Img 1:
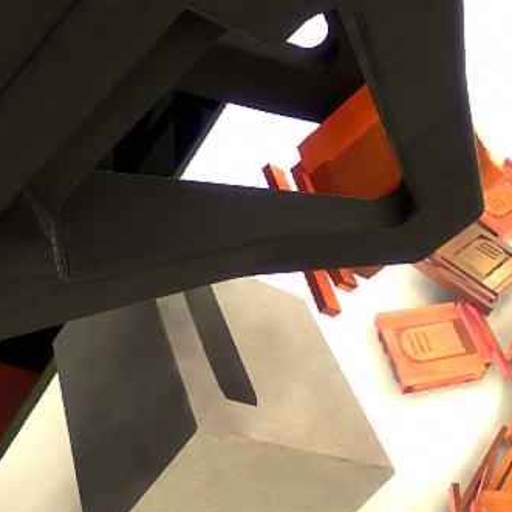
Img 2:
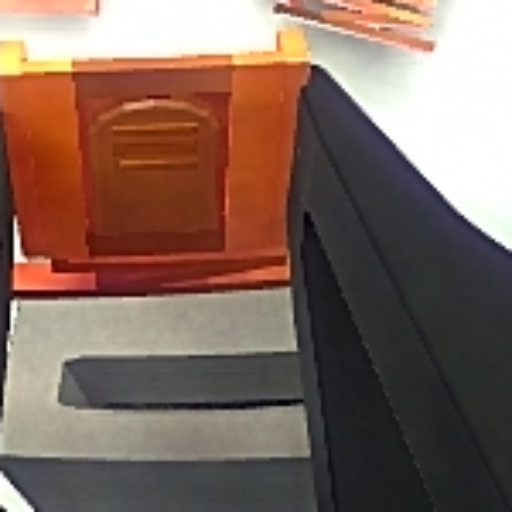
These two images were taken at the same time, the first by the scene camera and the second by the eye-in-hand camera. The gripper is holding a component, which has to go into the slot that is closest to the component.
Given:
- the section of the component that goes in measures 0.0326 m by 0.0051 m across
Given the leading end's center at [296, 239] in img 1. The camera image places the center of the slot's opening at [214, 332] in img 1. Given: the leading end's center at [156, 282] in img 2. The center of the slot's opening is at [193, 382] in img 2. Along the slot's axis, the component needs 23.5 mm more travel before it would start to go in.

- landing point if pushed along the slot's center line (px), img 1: [220, 333]
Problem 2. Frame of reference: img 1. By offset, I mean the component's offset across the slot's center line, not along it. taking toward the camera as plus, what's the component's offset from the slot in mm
-1.1 mm
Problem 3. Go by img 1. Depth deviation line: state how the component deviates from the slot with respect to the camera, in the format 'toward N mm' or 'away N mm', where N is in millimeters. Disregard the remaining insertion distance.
away 1.1 mm
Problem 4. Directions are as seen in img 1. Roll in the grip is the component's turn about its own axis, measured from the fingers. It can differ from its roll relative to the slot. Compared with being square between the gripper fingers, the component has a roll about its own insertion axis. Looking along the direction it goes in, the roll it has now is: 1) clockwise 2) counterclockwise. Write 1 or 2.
2
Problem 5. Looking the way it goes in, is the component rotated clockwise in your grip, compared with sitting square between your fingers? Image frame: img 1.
No
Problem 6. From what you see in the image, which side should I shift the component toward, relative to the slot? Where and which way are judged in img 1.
The left
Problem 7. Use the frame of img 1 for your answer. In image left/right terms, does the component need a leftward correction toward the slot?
Yes
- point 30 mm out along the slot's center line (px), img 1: [312, 208]
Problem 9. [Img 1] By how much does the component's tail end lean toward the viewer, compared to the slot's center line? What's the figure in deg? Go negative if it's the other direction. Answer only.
6
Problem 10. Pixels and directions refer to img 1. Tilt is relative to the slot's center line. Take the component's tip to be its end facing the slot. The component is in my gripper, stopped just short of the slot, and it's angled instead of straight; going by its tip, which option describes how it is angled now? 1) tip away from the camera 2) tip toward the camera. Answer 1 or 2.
1
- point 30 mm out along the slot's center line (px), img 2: [144, 264]
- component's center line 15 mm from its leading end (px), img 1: [359, 186]
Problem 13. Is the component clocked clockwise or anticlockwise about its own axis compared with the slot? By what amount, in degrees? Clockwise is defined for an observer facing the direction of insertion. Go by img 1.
anticlockwise, 8°
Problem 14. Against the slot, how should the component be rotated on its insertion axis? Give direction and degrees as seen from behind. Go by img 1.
Clockwise 8°
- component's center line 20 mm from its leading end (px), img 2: [154, 168]
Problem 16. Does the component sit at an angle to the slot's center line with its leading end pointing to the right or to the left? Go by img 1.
left
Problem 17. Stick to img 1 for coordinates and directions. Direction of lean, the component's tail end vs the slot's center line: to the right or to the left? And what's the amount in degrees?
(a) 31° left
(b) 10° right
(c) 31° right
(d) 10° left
b
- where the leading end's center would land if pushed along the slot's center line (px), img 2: [192, 372]
